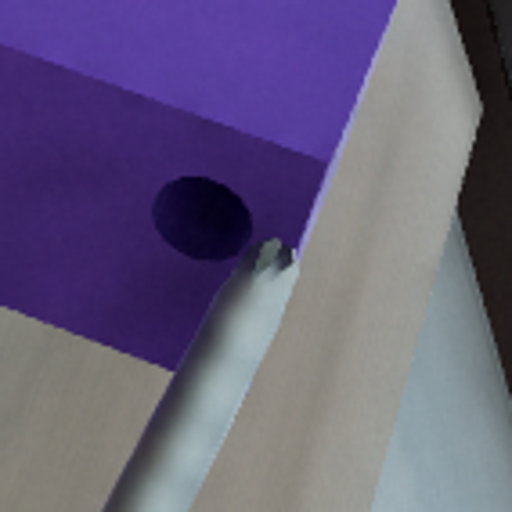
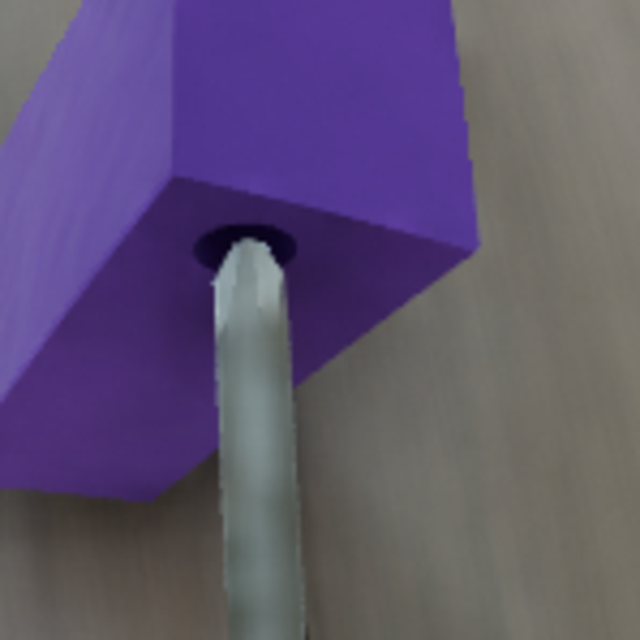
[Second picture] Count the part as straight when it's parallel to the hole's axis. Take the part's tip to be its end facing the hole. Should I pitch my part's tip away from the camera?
Yes.
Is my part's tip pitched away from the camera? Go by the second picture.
No.
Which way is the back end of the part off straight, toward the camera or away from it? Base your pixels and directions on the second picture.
Away from the camera, by 4°.
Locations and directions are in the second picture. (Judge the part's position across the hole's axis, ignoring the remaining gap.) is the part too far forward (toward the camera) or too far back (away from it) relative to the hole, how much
too far forward, 7.3 mm
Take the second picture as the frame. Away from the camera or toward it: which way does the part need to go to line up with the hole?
away
